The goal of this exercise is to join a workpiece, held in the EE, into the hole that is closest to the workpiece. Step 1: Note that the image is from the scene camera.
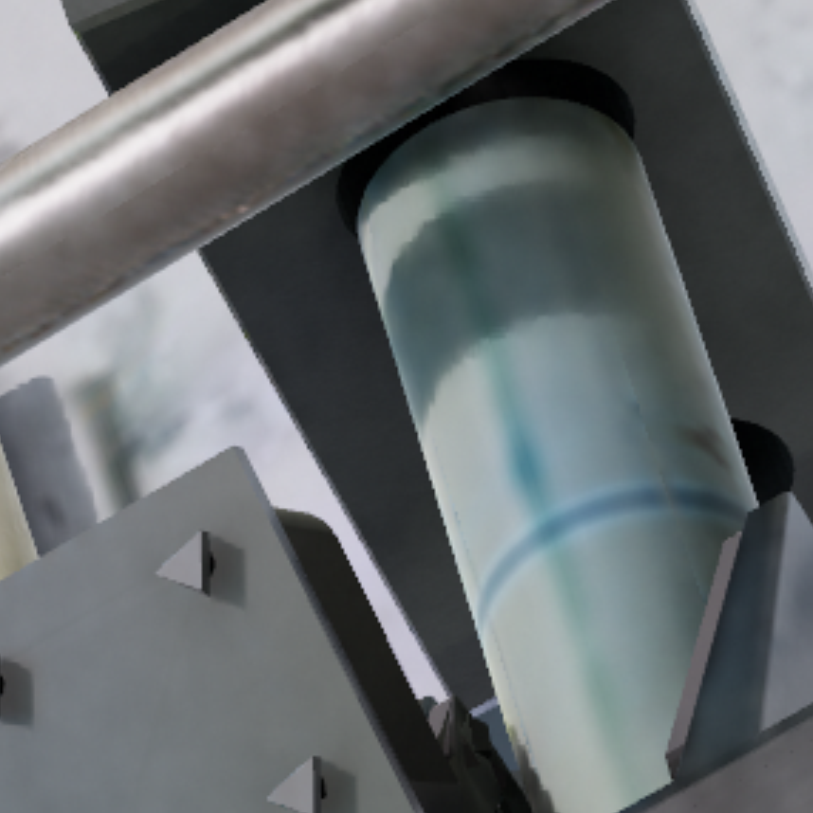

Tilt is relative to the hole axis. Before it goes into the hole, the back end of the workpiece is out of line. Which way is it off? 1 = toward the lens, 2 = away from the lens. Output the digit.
1

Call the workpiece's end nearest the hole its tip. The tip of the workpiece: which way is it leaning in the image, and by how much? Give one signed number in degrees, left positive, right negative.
-2.3°
